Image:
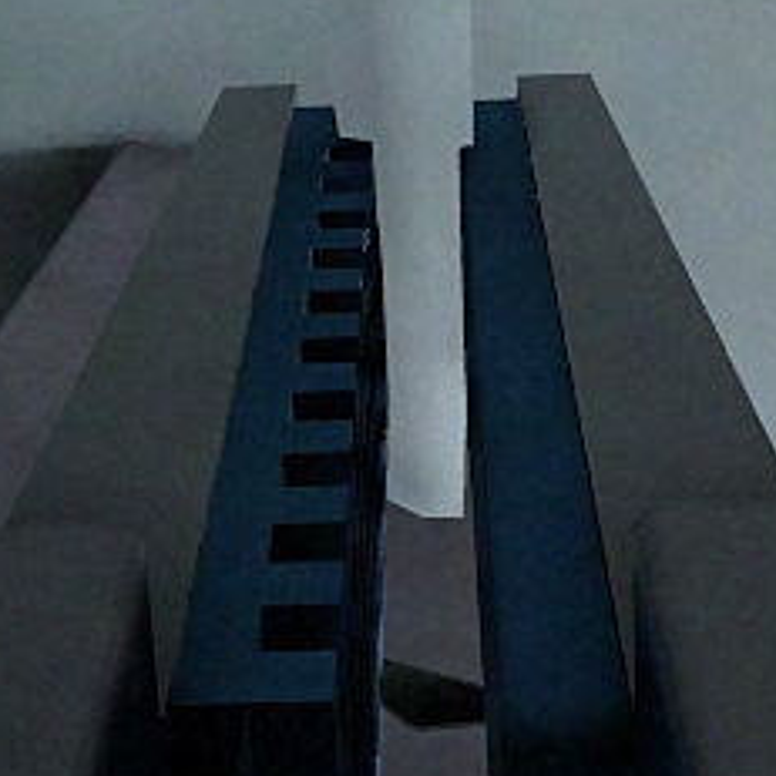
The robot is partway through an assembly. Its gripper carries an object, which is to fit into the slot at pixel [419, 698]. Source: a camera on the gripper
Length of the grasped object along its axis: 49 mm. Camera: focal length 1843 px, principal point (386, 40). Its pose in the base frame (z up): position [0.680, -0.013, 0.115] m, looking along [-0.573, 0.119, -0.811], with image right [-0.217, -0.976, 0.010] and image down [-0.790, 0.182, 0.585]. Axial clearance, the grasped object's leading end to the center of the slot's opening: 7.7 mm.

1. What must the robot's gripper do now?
Swing the object's back end 3° right and 13° away from the camera, pivoting on its leading end. Move the object 8 mm toward the camera. Then guide it straight in.
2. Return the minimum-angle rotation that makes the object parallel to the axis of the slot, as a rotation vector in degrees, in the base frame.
[3, 12, -4]
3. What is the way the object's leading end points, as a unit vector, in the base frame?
[-0.96, 0.16, -0.22]
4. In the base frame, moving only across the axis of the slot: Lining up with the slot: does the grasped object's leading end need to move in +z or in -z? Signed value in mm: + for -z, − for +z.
-8
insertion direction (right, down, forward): [-0.02, 0.81, 0.58]
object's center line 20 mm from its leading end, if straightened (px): (434, 250)
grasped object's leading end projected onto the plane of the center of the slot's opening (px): (418, 589)
